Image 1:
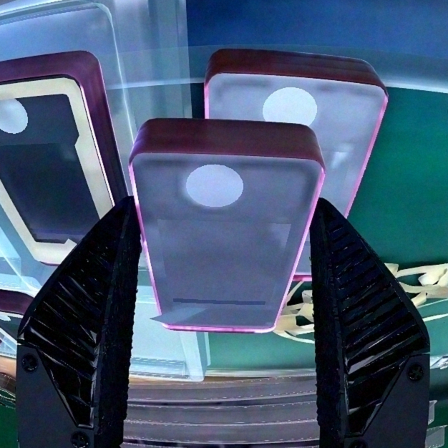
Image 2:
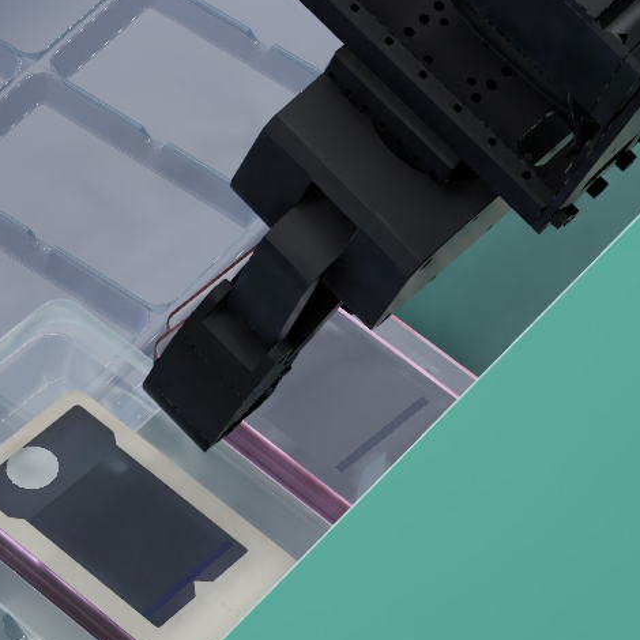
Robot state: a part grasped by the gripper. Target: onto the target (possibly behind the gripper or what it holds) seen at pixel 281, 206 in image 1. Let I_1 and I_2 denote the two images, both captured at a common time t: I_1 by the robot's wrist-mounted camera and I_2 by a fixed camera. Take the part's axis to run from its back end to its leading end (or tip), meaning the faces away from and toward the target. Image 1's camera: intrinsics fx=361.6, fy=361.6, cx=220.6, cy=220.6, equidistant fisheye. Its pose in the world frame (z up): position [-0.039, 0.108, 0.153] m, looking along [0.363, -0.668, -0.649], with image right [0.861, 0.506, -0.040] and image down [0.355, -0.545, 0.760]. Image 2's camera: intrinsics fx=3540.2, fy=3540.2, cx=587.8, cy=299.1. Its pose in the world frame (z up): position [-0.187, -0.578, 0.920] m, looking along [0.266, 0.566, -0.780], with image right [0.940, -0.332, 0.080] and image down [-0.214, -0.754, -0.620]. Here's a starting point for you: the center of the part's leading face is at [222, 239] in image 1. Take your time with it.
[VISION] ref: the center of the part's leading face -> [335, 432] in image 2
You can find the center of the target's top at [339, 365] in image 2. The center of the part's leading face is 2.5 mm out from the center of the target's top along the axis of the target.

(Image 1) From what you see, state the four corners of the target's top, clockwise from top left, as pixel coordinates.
[207, 68], [398, 89], [319, 282], [206, 278]
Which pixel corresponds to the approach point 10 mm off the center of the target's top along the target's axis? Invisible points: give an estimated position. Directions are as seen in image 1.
[283, 228]
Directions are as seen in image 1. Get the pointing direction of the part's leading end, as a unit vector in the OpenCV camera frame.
[0.02, -0.74, 0.68]
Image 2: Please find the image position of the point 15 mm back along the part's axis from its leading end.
[335, 400]
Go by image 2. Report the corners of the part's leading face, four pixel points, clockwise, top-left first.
[146, 383], [269, 288], [527, 482], [405, 585]
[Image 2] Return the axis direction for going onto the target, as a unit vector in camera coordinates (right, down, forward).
[-0.08, 0.62, 0.78]
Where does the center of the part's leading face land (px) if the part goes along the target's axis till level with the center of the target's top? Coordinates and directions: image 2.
[335, 437]
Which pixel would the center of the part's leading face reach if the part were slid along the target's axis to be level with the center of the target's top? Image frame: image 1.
[222, 234]
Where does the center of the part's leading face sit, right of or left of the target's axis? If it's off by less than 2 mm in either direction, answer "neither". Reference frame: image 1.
Left
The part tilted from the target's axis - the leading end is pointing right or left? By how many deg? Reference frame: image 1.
Left, 1 degree
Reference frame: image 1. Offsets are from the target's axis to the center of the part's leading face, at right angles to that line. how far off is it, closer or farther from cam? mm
farther, 15.6 mm
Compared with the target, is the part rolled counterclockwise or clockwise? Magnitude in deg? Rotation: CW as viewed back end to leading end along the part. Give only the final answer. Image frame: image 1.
0 degrees
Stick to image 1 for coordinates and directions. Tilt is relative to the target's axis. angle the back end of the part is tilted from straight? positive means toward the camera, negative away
+2°
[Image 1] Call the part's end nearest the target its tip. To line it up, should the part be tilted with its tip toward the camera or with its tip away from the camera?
Tilt it 2° with its tip toward the camera.
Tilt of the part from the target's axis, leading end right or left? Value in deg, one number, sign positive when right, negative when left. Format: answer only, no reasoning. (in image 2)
+1
